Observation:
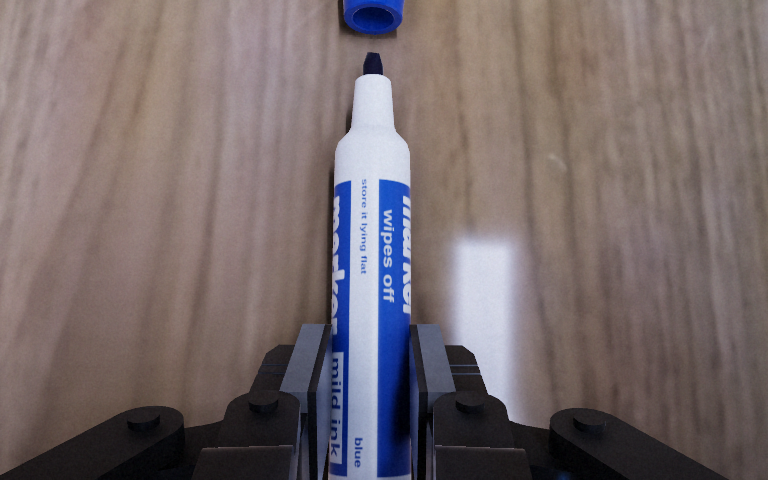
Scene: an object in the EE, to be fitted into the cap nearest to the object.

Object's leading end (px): (371, 49)
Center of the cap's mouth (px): (373, 19)
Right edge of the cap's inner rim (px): (393, 20)
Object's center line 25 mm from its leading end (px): (370, 145)
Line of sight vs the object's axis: 63 degrees
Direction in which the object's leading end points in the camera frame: [0.00, -0.98, 0.20]
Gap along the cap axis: 0.0114 m
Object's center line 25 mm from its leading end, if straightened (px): (368, 143)
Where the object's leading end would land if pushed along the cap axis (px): (372, 9)
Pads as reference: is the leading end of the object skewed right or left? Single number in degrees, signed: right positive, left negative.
0
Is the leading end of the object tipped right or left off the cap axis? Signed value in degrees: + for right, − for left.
-1
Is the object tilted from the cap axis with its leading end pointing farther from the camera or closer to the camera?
Closer
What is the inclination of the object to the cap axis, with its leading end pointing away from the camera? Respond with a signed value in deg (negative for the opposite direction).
-3
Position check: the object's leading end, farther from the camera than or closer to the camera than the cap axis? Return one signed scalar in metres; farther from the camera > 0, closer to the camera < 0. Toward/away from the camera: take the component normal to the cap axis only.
-0.0046
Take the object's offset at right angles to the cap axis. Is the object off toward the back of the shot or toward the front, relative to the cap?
Toward the front
